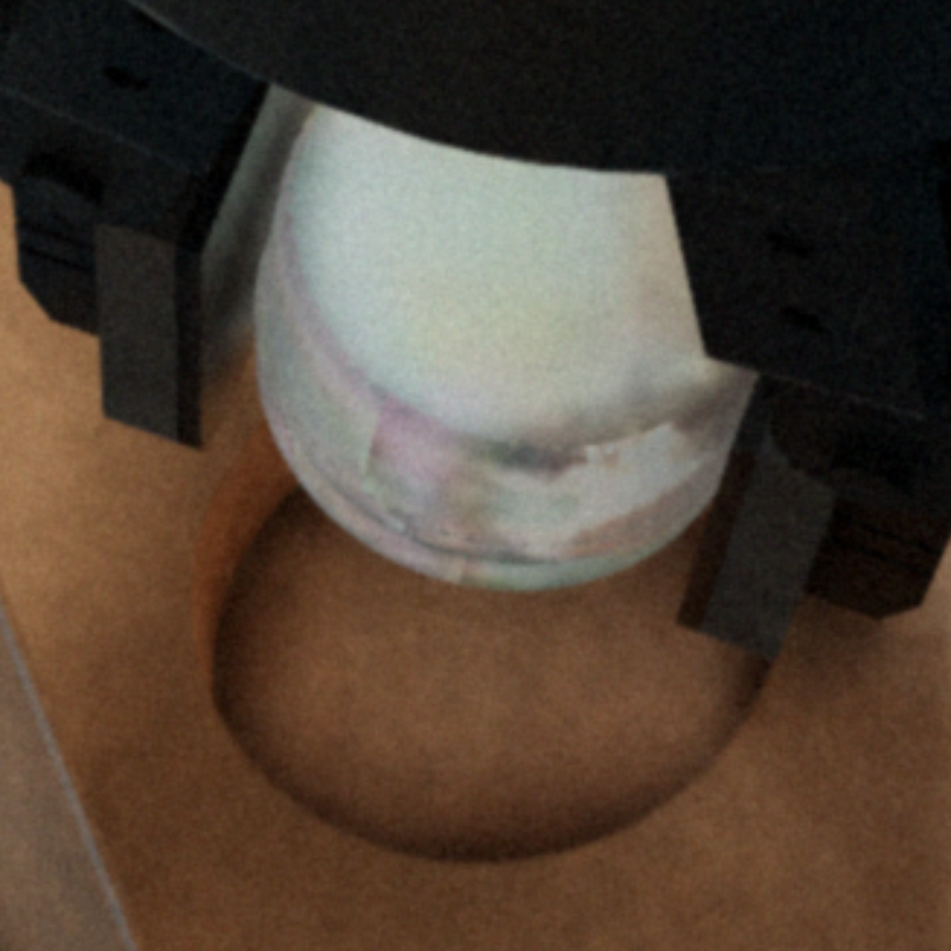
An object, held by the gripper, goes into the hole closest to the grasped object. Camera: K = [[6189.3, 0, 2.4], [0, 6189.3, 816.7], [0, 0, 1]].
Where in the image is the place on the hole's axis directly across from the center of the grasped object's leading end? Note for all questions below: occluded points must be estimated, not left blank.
(467, 489)
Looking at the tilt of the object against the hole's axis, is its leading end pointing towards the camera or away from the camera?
away
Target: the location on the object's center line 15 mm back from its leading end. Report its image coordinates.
(531, 250)
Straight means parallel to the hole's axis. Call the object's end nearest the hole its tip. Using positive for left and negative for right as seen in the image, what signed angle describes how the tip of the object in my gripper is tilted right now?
11°
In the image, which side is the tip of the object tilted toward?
Left
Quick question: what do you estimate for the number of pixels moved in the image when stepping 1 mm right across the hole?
15.7
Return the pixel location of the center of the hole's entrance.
(484, 587)
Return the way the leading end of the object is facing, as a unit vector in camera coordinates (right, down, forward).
[-0.04, 0.39, 0.92]
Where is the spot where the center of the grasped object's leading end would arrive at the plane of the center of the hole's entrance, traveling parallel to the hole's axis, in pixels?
(519, 464)
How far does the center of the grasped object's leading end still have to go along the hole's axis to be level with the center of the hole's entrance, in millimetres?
14 mm
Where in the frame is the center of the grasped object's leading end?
(502, 364)
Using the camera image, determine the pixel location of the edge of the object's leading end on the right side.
(751, 340)
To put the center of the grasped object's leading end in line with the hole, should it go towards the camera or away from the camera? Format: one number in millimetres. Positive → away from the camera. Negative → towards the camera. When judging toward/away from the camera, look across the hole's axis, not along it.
-8
